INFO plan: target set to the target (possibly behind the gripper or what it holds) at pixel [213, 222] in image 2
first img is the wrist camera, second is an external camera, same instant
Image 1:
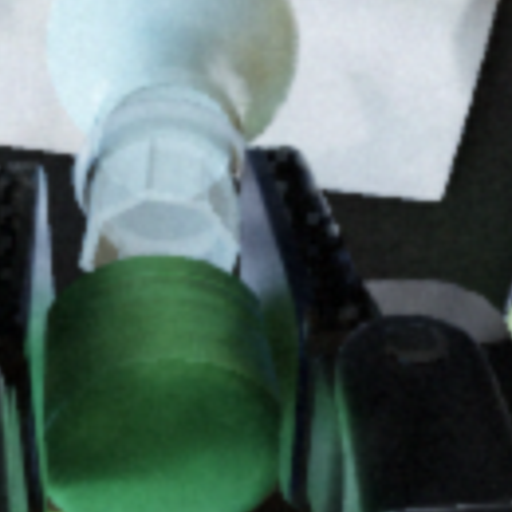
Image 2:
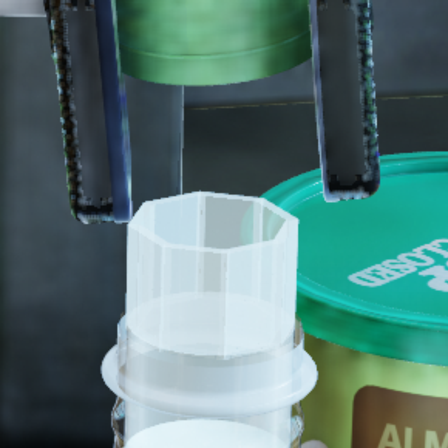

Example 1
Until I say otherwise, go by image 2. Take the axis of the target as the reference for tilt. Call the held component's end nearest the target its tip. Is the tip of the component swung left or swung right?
It's swung right.
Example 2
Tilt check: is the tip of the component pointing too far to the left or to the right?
right
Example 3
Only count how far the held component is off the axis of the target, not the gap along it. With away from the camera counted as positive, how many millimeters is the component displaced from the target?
-4.0 mm
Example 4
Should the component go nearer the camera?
No
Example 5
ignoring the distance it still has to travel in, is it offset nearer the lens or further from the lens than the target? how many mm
nearer the lens, 4.0 mm
